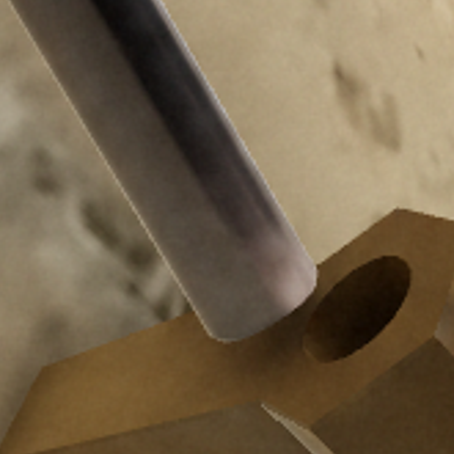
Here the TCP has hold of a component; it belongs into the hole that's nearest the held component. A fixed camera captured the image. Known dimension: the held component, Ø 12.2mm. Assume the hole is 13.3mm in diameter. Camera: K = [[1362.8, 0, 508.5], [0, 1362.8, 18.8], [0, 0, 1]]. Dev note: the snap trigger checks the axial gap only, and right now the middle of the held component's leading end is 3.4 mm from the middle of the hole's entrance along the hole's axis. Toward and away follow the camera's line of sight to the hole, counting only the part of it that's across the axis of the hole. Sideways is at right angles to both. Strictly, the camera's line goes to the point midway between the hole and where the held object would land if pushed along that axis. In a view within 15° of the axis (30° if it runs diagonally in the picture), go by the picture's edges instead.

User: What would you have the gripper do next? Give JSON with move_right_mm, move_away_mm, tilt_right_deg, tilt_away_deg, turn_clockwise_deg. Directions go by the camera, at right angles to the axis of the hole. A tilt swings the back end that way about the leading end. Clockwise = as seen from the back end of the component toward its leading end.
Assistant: {"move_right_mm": 6.4, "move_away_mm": -6.5, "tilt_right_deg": -13, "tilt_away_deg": -11, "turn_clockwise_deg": 0}

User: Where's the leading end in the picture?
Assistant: (268, 309)

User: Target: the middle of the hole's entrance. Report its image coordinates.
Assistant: (356, 307)

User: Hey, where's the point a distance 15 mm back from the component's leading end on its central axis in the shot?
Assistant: (194, 184)

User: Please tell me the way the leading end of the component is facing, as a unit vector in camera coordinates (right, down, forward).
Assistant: [0.46, 0.87, 0.17]

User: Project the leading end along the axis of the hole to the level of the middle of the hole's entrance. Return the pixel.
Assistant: (289, 331)

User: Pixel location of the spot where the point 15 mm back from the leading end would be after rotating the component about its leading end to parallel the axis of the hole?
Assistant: (171, 211)
